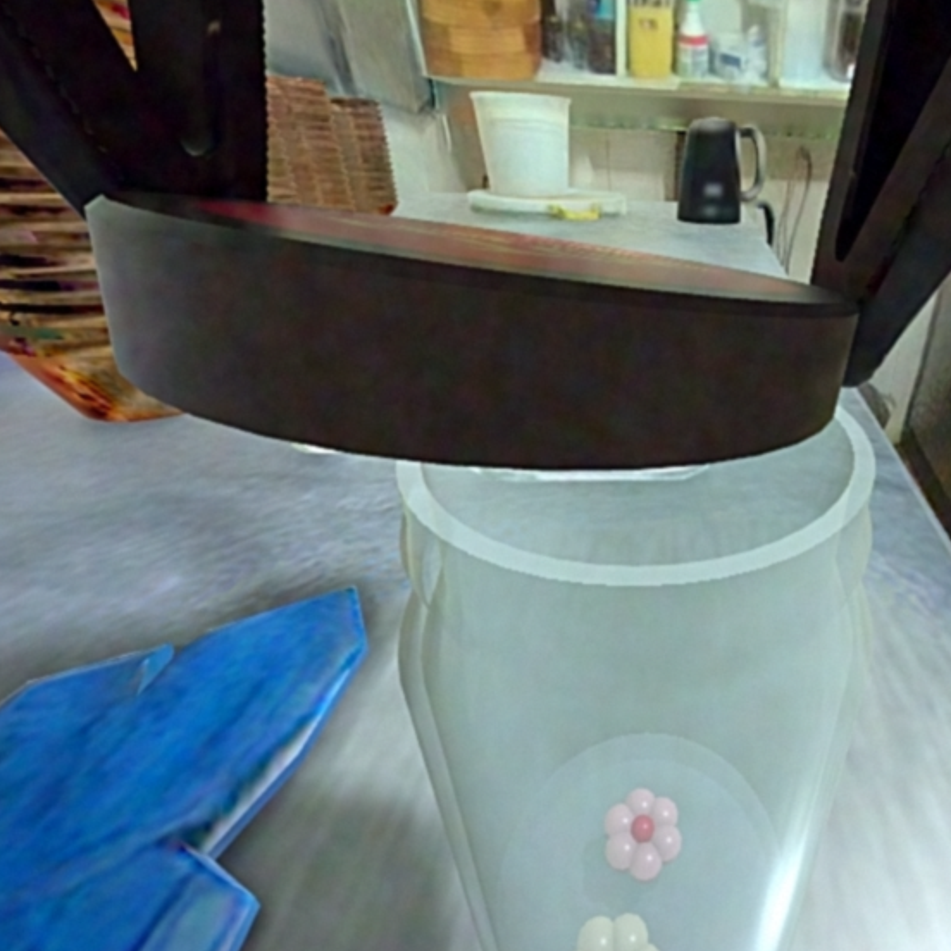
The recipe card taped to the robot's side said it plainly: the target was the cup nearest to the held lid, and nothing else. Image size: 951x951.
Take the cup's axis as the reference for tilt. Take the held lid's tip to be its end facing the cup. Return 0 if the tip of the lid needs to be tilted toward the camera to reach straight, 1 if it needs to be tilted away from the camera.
1

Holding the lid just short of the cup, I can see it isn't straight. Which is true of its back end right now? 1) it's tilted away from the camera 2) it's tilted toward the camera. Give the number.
1

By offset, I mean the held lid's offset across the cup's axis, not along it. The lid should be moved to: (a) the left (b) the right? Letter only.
b

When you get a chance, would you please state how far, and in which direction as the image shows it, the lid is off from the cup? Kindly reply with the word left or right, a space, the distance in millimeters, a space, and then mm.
left 13.0 mm

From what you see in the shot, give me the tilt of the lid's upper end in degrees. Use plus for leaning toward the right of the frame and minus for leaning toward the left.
8°

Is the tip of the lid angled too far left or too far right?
Too far left
